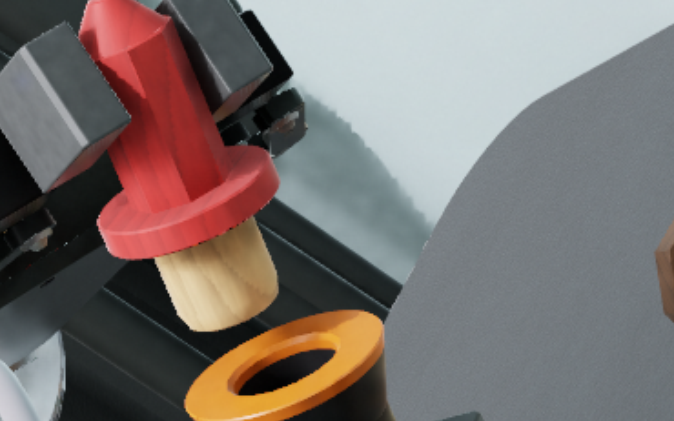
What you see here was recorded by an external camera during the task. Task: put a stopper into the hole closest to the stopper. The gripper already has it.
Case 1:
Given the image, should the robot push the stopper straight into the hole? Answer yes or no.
No. Shift the stopper 0.0030 m right and 0.0071 m to the near side. Then guide it straight in.
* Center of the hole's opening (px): (283, 363)
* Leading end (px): (233, 309)
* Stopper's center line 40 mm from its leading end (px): (118, 34)
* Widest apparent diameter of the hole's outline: 113 px
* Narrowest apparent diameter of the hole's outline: 40 px
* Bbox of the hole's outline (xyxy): [230, 334, 335, 393]
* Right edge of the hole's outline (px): (336, 340)
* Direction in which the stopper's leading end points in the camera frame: [0.36, 0.87, 0.35]
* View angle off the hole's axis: 69°
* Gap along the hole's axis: 0.0071 m
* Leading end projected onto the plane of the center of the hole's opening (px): (254, 355)
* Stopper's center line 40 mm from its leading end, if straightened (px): (112, 36)
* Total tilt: 1°
